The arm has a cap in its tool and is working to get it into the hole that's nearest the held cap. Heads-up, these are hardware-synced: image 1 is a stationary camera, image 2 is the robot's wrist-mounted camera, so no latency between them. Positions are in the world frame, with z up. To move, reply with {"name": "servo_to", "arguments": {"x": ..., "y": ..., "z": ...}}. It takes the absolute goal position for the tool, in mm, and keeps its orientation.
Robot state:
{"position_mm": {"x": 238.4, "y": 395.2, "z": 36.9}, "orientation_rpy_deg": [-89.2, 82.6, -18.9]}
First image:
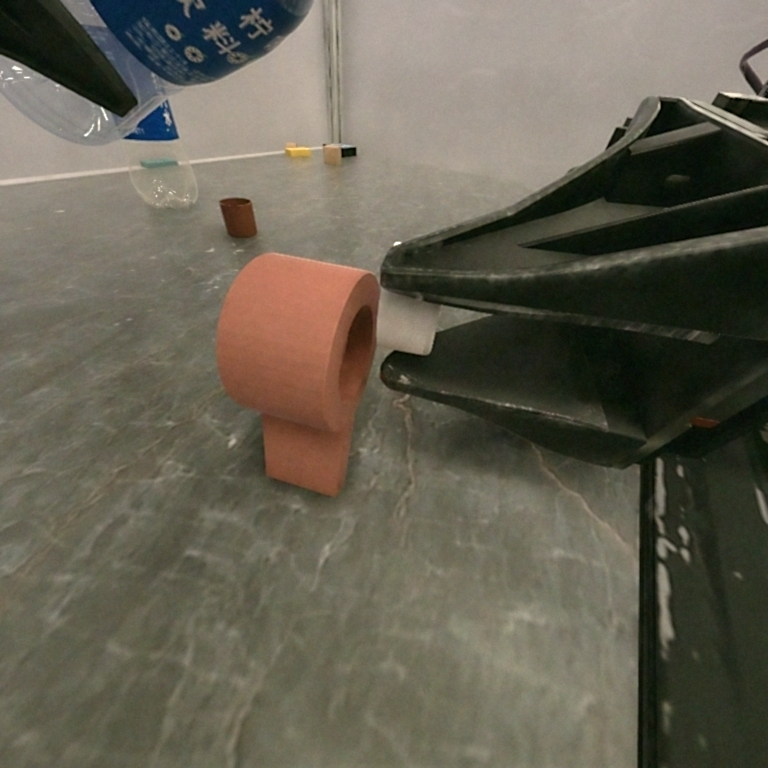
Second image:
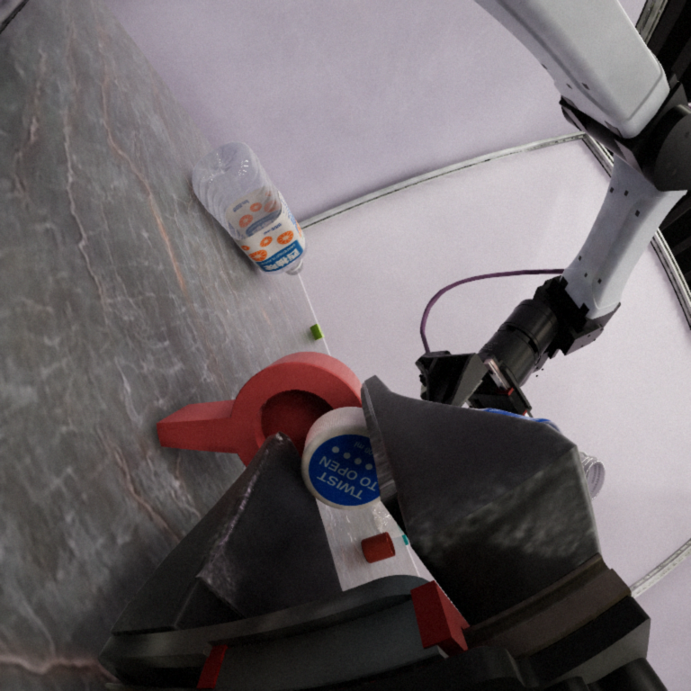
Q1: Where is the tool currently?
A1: {"x": 238.4, "y": 395.2, "z": 36.9}
